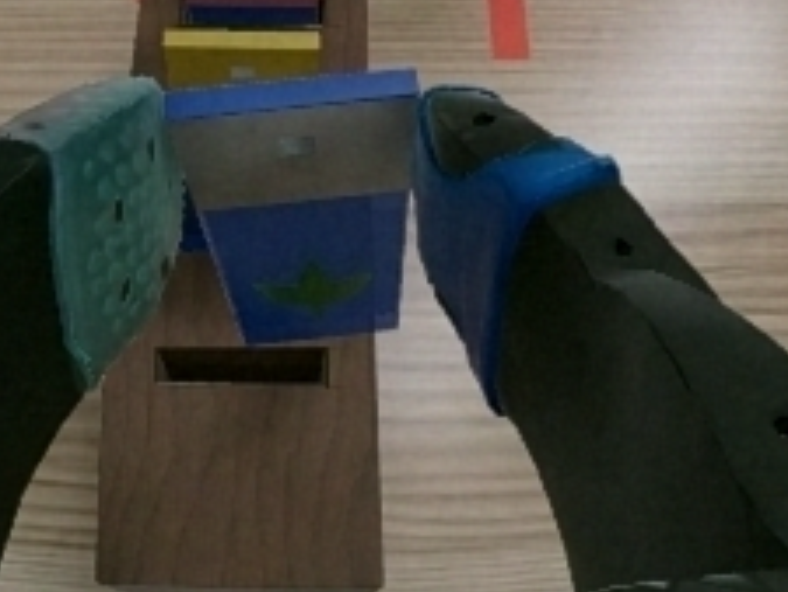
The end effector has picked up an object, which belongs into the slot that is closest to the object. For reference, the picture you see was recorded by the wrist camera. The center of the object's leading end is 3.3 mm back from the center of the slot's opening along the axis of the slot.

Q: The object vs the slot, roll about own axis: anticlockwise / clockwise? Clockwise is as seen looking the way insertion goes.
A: anticlockwise
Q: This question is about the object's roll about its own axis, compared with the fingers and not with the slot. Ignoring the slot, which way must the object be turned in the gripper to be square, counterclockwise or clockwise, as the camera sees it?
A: It must be turned clockwise in the gripper.
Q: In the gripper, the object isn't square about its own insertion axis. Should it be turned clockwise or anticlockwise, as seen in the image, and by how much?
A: clockwise, 6.9°
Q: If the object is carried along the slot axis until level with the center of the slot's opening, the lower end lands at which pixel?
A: (320, 335)
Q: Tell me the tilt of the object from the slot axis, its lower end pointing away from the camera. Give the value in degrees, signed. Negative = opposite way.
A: -0.8
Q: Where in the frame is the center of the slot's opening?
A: (239, 367)
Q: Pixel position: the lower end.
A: (320, 329)
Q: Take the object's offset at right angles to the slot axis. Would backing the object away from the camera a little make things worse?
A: Yes
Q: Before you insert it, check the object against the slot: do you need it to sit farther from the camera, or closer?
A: Closer
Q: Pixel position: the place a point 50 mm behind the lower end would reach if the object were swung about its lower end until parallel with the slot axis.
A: (327, 205)
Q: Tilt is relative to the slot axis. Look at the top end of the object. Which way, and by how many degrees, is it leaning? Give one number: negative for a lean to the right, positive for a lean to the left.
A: +3.3°
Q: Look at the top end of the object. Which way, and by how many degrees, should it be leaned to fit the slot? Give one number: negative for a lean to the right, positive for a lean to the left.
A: -3.3°
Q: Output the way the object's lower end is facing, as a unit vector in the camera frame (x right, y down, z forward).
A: [-0.06, 0.52, 0.85]
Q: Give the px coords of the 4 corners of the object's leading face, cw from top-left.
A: (243, 328), (396, 312), (399, 330), (244, 346)
